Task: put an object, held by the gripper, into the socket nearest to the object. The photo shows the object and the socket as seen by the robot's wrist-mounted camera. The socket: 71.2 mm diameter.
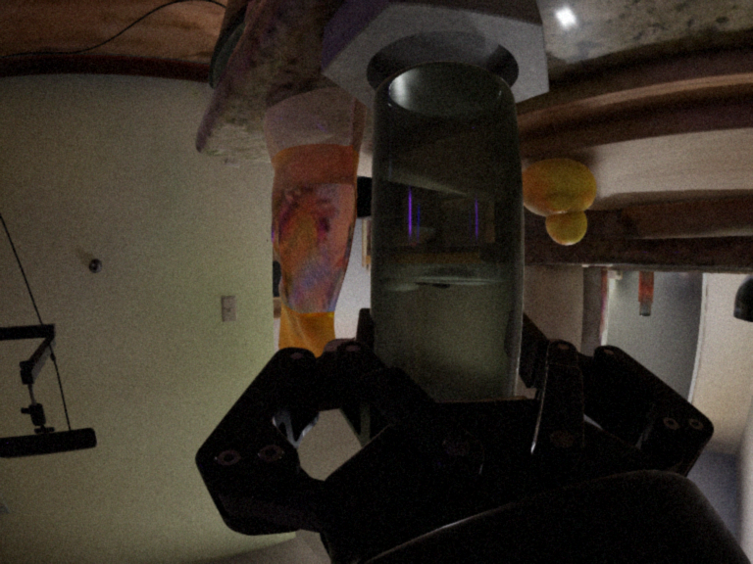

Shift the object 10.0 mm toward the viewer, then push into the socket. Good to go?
Yes. It's already straight, so go ahead.
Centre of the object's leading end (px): (443, 92)
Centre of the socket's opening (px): (442, 76)
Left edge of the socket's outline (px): (368, 82)
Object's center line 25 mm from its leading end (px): (445, 137)
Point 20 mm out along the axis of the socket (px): (445, 112)
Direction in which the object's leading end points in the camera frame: [0.01, -1.00, -0.04]
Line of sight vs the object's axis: 61 deg
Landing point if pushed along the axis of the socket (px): (443, 86)
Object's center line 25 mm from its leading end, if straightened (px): (446, 138)
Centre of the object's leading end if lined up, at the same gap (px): (443, 82)
